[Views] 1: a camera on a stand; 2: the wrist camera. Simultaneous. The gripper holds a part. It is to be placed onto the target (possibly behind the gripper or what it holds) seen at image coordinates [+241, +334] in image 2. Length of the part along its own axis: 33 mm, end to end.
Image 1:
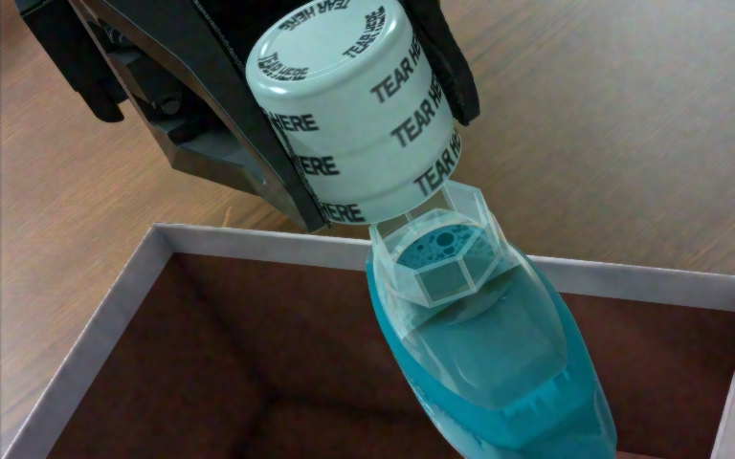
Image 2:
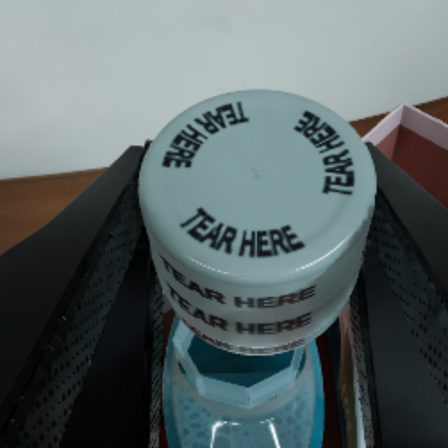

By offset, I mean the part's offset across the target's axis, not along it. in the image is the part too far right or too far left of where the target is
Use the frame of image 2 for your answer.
too far right
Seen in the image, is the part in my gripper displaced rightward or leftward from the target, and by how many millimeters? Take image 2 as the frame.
Rightward, 3.2 mm
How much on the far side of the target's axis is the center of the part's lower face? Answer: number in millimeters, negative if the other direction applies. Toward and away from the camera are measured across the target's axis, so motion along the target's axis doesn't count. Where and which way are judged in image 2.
3.2
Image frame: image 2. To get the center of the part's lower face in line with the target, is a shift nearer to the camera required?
Yes
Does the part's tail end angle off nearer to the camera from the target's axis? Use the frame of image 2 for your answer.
Yes
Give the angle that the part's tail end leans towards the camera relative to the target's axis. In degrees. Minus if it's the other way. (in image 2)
5.8
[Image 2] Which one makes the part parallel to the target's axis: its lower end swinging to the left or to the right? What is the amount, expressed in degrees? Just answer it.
Left, 0.8°
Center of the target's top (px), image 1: (427, 224)
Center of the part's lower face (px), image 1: (385, 171)
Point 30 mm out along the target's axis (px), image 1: (378, 122)
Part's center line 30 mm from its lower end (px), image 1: (326, 48)
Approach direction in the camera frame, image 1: [0.34, 0.65, 0.68]
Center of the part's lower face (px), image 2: (258, 272)
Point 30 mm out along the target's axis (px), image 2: (238, 262)
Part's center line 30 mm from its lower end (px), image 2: (257, 182)
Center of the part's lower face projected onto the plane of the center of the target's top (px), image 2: (257, 320)
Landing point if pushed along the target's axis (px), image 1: (419, 241)
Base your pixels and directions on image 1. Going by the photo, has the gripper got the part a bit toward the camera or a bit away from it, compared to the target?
A bit toward the camera, 3.5 mm.
